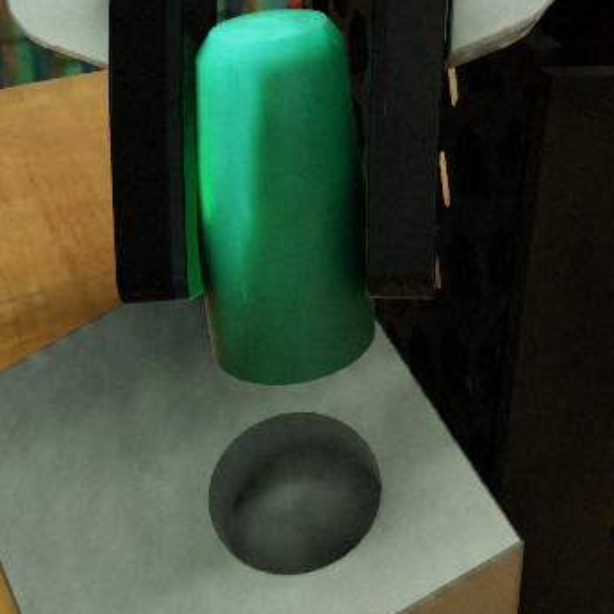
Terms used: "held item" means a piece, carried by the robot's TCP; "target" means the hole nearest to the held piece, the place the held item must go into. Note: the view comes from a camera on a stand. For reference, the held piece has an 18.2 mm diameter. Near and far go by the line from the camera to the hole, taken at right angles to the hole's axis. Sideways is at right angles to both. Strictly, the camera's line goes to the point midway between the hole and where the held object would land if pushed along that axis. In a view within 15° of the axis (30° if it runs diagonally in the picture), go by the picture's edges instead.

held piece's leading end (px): (294, 336)
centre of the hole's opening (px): (293, 491)
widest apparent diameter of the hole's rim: 176 px
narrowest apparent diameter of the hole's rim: 158 px
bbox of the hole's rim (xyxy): [208, 412, 381, 574]
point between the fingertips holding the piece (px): (287, 288)
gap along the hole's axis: 22.7 mm
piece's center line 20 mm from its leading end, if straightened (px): (259, 225)
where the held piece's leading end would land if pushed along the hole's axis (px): (323, 426)
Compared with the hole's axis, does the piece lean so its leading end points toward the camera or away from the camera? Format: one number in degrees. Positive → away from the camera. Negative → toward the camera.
-25
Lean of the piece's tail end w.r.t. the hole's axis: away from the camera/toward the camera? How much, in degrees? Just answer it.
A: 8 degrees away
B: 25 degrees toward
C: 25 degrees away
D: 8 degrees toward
C
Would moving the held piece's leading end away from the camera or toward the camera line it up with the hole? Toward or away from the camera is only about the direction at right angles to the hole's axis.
toward
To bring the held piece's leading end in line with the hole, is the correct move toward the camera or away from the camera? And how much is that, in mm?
toward, 6.7 mm
